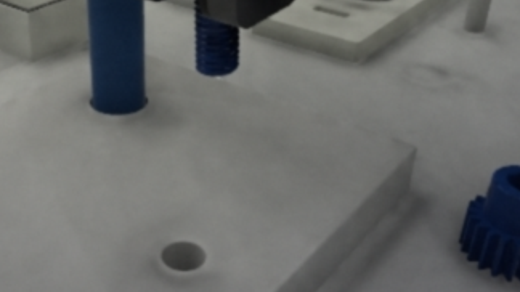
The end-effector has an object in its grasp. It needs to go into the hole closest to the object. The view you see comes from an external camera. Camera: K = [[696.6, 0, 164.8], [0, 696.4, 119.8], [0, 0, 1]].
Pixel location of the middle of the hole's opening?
(183, 255)
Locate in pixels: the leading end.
(217, 67)
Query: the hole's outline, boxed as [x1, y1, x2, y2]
[162, 241, 205, 269]
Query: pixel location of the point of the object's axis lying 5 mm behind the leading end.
(217, 42)
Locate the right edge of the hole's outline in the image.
(205, 256)
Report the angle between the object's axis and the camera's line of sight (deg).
62°
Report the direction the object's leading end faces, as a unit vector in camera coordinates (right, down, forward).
[0.04, 0.85, 0.53]
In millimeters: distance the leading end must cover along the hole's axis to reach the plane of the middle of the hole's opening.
42.0 mm
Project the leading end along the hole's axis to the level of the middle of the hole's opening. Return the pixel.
(209, 250)
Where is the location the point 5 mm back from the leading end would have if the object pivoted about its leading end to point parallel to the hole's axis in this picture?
(218, 41)
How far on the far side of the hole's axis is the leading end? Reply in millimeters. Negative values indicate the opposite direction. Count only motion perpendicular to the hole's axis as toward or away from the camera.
+1.9
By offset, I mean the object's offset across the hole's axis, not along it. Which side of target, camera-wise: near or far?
Far.
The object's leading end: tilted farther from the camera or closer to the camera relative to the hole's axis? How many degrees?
Farther, 3°
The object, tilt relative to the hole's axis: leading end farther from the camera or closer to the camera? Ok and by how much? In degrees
Farther, 3°
